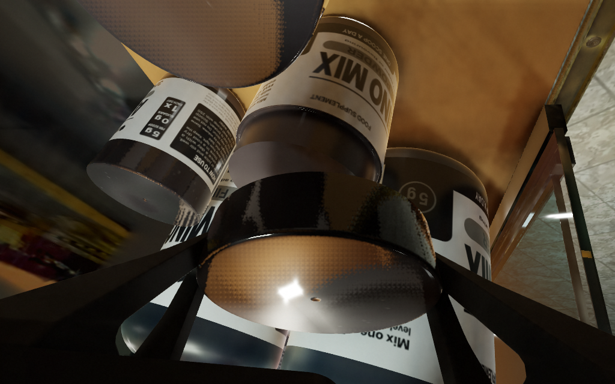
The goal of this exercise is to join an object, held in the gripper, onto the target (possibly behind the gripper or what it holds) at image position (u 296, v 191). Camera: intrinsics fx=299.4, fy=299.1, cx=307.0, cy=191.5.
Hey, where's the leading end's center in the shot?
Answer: (318,244)
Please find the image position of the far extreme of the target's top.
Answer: (290,221)
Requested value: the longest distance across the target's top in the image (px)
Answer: 146 px
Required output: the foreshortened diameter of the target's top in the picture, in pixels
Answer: 75 px
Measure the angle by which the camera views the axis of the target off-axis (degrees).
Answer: 60°
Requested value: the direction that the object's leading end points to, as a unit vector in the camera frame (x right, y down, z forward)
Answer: [0.07, -0.75, 0.66]
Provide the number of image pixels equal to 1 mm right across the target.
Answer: 1.7
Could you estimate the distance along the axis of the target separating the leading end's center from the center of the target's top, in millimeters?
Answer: 37.5 mm
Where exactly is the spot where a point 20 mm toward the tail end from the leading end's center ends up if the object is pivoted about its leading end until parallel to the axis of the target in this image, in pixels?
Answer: (306,289)
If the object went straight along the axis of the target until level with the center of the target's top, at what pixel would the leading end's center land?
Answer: (337,177)
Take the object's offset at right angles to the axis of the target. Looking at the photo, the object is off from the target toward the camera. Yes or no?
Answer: Yes
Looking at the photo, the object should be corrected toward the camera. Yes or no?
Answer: No
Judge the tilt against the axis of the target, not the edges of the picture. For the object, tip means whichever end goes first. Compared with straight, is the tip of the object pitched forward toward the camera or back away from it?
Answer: The tip is pitched back away from the camera.
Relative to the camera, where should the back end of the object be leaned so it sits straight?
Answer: Away from the camera
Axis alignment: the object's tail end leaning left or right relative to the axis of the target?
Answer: Right
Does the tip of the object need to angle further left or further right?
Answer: Further right
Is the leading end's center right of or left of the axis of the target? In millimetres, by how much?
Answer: Right, 18.5 mm
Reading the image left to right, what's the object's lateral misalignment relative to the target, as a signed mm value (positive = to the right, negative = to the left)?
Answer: +18.5 mm
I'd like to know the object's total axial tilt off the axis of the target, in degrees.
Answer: 15°
